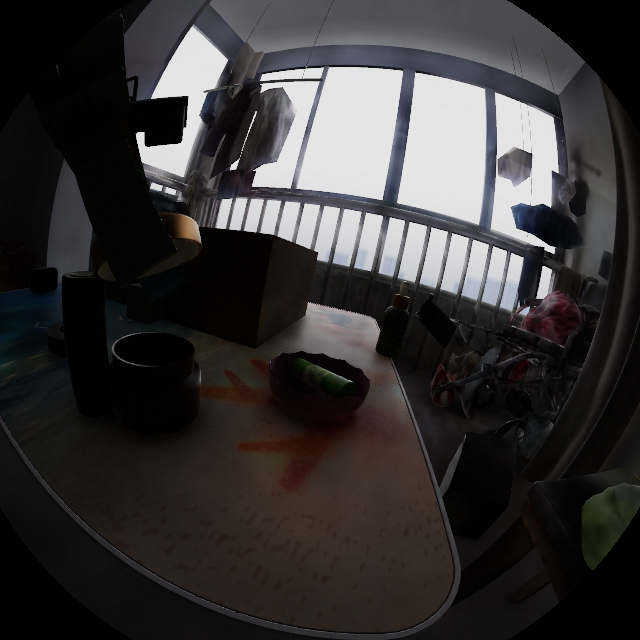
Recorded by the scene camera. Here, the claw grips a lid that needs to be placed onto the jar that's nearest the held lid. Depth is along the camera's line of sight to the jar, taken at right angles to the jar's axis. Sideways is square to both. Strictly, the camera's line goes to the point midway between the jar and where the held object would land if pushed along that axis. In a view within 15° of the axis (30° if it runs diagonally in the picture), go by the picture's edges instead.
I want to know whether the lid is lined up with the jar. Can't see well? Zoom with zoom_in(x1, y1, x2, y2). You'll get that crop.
zoom_in(40, 230, 270, 460)
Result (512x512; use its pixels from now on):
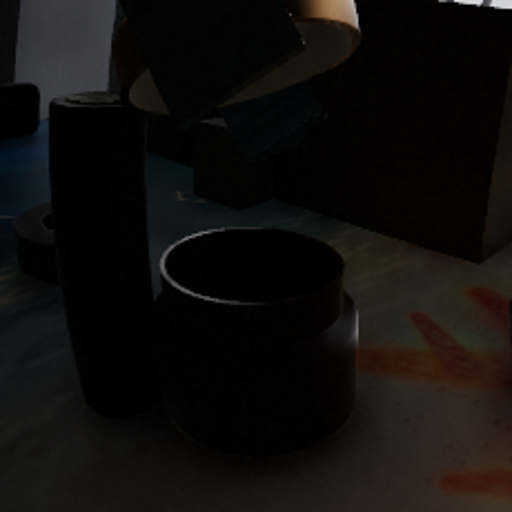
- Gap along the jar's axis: 43.8 mm
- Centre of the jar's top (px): [252, 260]
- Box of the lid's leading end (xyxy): [120, 17, 361, 116]
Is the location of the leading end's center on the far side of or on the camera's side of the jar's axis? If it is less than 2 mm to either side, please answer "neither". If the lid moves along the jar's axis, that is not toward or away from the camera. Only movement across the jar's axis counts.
Camera's side
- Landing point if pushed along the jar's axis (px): [233, 268]
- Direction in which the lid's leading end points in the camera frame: [0.27, 0.96, 0.11]
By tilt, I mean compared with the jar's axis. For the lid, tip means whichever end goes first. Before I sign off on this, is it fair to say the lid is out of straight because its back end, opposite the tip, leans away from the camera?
Yes
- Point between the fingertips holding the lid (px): [268, 116]
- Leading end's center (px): [241, 72]
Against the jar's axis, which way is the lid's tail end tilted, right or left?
Left
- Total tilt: 28°
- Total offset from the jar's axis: 6.5 mm
